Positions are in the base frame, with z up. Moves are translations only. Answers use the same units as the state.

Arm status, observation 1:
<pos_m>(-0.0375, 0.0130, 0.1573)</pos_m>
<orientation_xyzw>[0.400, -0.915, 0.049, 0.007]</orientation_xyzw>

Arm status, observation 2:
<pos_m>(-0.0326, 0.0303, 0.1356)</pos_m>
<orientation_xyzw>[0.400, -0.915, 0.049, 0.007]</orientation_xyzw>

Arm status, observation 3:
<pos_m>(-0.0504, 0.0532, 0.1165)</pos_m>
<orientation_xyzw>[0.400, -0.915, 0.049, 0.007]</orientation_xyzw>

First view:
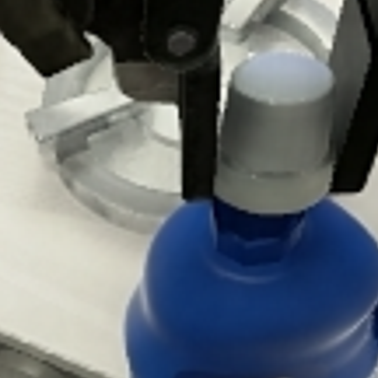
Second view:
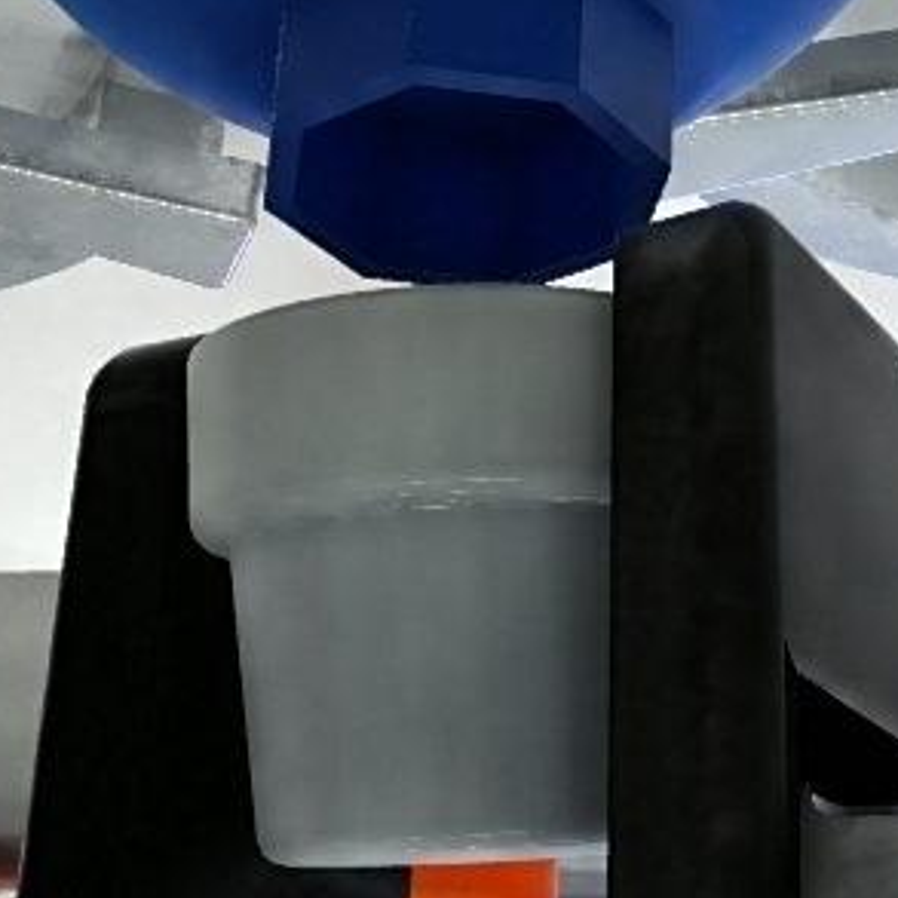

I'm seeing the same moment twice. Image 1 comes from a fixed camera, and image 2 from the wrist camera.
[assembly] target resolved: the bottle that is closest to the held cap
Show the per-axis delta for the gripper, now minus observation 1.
(-0.0129, 0.0402, -0.0408)
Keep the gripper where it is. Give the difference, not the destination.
(0.0000, 0.0000, 0.0000)
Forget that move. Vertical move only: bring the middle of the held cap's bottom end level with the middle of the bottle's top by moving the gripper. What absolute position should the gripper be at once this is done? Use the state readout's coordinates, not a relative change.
(-0.0504, 0.0532, 0.1100)
